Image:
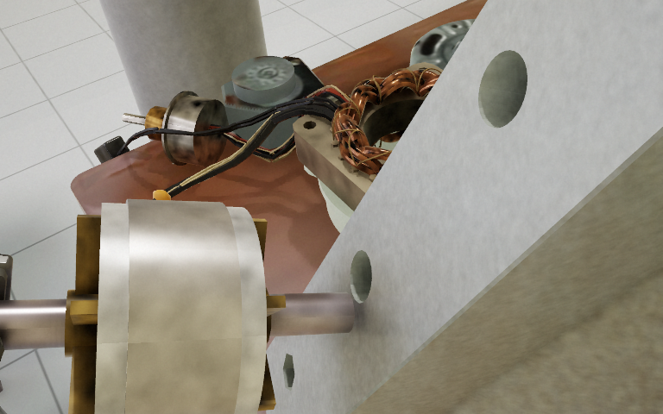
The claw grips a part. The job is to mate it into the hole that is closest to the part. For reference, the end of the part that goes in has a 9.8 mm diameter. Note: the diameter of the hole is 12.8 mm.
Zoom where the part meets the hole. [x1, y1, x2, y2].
[190, 200, 380, 390]
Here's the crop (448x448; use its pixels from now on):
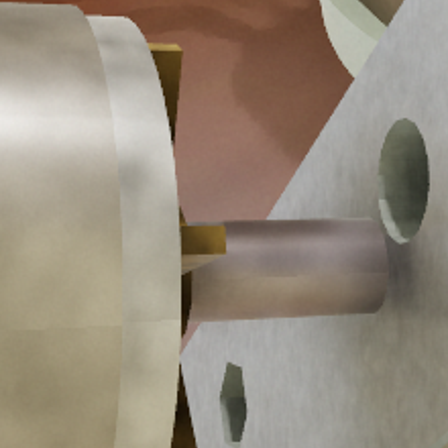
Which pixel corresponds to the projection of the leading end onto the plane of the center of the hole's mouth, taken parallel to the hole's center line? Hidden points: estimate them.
(391, 265)
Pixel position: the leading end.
(369, 265)
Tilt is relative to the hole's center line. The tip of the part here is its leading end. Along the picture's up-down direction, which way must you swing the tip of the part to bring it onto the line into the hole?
Downward
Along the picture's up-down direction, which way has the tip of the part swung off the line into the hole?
Upward
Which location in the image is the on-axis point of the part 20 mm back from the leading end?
(183, 272)
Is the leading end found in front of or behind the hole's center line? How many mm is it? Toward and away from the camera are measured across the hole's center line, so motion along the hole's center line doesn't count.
2.7 mm behind
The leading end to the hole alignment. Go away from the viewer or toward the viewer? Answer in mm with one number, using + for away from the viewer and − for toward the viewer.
-2.7
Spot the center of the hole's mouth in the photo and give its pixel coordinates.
(402, 180)
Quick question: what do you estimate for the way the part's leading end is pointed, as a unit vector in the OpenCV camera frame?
[0.93, 0.03, 0.36]
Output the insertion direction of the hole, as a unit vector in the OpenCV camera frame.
[0.93, 0.07, 0.36]
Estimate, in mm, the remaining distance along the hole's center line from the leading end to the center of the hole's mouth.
2.5 mm
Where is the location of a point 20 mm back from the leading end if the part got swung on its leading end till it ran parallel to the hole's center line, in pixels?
(184, 265)
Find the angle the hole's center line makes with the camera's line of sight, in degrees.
66
